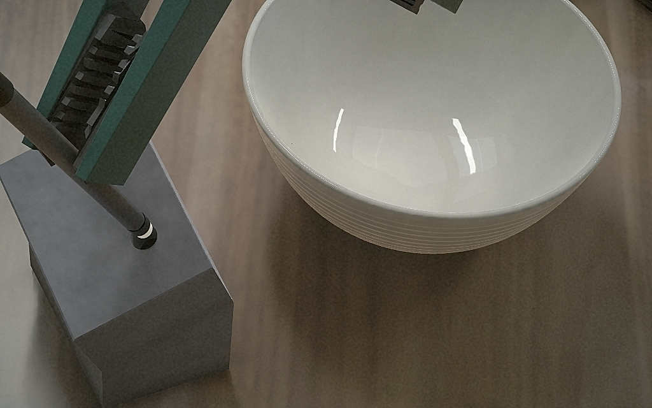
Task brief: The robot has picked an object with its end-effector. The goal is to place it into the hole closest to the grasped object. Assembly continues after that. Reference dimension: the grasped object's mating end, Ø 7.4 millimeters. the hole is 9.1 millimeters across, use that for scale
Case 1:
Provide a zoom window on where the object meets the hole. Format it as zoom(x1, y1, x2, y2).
zoom(80, 160, 180, 260)
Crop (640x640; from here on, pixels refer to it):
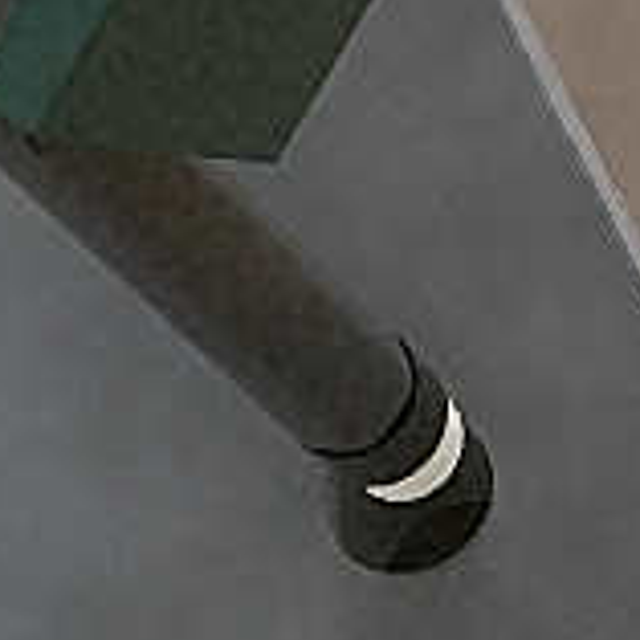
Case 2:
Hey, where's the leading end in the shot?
(409, 446)
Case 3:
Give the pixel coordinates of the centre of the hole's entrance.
(407, 491)
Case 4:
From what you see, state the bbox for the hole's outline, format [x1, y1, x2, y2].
[321, 409, 493, 573]
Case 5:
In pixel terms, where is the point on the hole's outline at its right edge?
(494, 486)
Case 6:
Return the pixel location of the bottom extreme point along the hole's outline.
(403, 574)
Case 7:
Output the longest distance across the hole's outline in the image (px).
178
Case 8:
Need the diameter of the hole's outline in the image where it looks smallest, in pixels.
157
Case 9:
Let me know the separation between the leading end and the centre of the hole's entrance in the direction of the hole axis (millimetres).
2
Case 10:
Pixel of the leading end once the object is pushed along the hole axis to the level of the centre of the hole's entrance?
(420, 463)
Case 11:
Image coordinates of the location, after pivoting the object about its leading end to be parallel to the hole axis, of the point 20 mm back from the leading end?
(309, 296)
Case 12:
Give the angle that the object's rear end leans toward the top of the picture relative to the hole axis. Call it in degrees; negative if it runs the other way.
-5
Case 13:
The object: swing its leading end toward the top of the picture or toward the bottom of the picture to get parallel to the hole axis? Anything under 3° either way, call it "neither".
Down
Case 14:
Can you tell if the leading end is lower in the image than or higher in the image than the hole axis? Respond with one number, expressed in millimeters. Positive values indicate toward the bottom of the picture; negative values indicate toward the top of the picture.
-2
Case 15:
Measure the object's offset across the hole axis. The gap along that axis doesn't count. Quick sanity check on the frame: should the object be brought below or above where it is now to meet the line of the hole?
Below
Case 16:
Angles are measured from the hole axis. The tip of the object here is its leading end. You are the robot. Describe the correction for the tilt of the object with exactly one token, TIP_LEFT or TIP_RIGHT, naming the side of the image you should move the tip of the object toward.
TIP_LEFT
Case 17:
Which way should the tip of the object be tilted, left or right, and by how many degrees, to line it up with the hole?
Left, 4 degrees
